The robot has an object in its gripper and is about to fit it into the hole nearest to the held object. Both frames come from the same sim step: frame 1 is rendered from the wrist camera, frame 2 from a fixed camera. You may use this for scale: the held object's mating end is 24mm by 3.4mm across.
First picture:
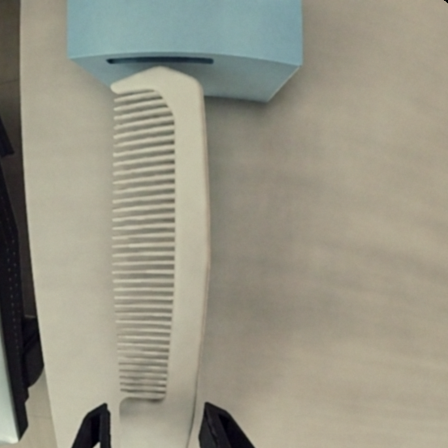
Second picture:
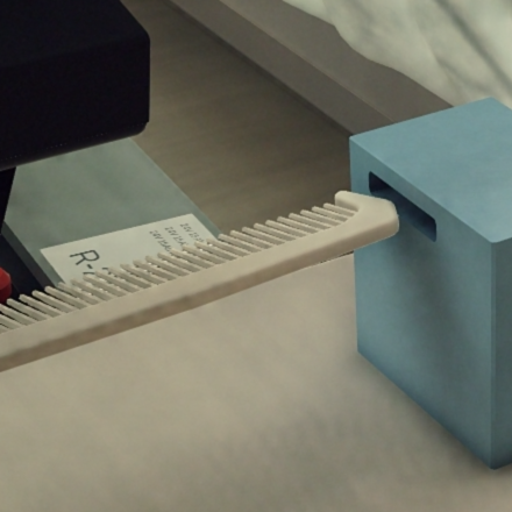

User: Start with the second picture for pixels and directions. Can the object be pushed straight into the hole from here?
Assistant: Not yet. Turn the object 8 deg clockwise, as seen from its tail end. Then push it straight in.

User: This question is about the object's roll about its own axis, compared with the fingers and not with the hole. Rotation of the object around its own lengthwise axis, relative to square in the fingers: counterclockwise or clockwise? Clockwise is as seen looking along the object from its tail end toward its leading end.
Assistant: counterclockwise
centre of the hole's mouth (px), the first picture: (159, 59)
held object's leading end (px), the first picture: (159, 66)
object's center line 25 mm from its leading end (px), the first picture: (158, 157)
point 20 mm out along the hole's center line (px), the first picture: (159, 130)
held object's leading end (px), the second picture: (391, 206)
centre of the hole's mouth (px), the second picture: (401, 206)
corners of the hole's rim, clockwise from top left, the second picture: (368, 169), (436, 220), (436, 244), (369, 192)
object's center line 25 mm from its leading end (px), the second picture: (280, 241)
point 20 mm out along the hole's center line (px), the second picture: (314, 232)
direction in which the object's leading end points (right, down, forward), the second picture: [0.84, -0.29, 0.45]
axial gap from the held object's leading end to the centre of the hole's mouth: 2.3 mm
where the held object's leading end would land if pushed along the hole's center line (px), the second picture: (401, 203)
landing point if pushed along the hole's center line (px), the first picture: (159, 59)
